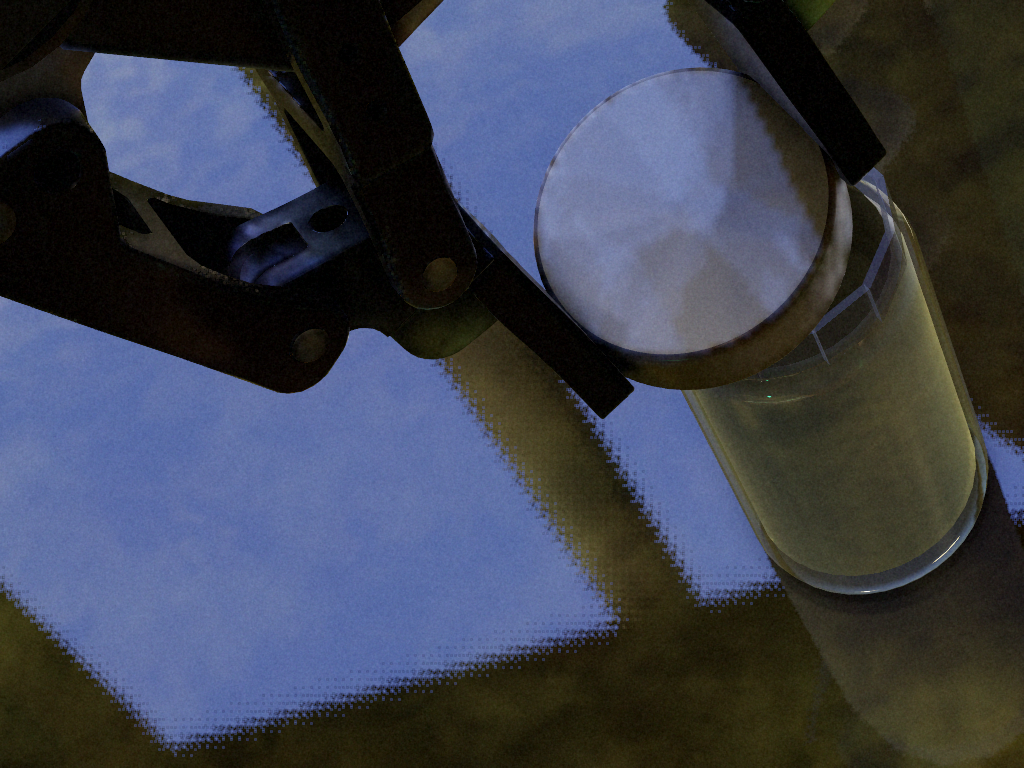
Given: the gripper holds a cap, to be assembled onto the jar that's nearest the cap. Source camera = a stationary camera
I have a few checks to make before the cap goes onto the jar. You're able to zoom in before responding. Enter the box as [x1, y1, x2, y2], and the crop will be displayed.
[360, 40, 980, 660]
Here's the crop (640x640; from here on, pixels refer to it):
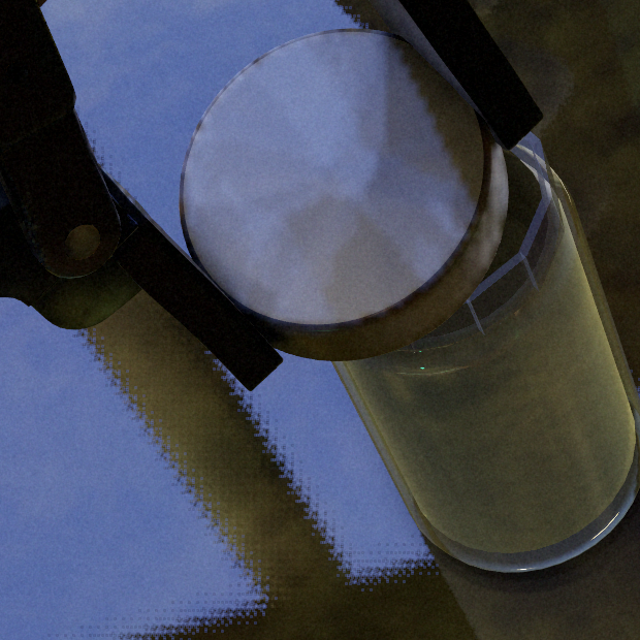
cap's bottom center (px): (351, 208)
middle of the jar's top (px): (416, 202)
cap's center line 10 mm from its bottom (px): (334, 183)
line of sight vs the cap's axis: 24°
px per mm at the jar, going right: 7.1
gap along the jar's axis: 7 mm
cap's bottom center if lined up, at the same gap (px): (404, 174)
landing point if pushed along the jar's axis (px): (364, 236)

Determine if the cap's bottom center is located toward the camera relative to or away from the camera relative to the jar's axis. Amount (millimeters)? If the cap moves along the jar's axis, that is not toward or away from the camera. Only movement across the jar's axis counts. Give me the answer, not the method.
2 mm toward

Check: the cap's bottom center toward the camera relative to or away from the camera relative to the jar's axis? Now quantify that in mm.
2 mm toward

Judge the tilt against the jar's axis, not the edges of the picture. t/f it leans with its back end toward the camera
true

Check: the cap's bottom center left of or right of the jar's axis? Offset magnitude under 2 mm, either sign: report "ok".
left

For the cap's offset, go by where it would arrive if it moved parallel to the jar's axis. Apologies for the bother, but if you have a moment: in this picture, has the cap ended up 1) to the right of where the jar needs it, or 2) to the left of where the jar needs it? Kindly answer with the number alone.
2
